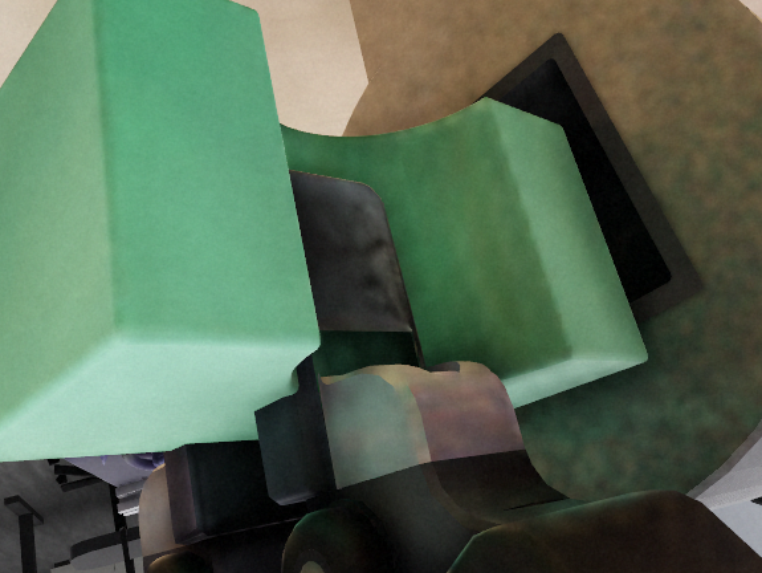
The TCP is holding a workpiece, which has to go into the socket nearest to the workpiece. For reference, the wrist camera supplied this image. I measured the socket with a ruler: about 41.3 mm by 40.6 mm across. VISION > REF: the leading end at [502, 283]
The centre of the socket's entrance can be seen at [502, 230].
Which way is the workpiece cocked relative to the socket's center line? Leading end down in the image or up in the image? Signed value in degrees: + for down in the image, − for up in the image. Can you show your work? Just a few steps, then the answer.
Leading end at [502, 283]
50 mm back along its center line: [234, 247]
If it were straight, that would be at [238, 245]
The difference has a component of 3.5 px down in the image
At about 8.83 px/mm, that's 3.5 / 8.83 = 0.4 mm
Its tail end leans asin(0.4 / 50) = 0° that way
So: 0
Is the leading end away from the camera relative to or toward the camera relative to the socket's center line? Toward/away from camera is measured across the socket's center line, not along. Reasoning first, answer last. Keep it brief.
Leading end at [502, 283], socket at [502, 230]
Gap along the axis ≈ 2.2 mm
Pushed straight in, it lands at [510, 285]
Its miss has a component of 17.4 px toward the camera
Scale that way ≈ 5.18 px/mm
Offset = 17.4 / 5.18 = 3.4 mm
So: Toward
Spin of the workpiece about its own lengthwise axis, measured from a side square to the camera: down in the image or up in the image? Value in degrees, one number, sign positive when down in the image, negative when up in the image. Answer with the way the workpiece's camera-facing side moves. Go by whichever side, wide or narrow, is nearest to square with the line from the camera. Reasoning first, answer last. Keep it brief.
Across its leading end, its midline runs from [471, 180] to [538, 401]
Square to the camera, that would run from [516, 167] to [488, 402]
So it's rolled about 28° up in the image
So: -28
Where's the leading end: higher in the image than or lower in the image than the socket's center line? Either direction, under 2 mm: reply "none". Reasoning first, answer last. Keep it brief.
Leading end at [502, 283], socket at [502, 230]
Gap along the axis ≈ 2.2 mm
Pushed straight in, it lands at [510, 285]
Its miss has a component of 52.5 px down in the image
Scale that way ≈ 6.26 px/mm
Offset = 52.5 / 6.26 = 8.4 mm
So: Lower
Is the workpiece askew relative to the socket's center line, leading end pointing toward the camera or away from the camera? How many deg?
Toward, 1 degree
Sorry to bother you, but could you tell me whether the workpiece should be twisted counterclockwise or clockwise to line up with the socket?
Counterclockwise
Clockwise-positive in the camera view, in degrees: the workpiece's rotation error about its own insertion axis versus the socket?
6°
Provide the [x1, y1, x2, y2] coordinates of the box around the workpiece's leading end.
[394, 123, 652, 434]
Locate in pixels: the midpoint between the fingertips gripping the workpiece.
[261, 220]
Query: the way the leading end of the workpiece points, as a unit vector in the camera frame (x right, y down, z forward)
[0.74, 0.15, 0.65]
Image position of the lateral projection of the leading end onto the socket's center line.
[494, 228]
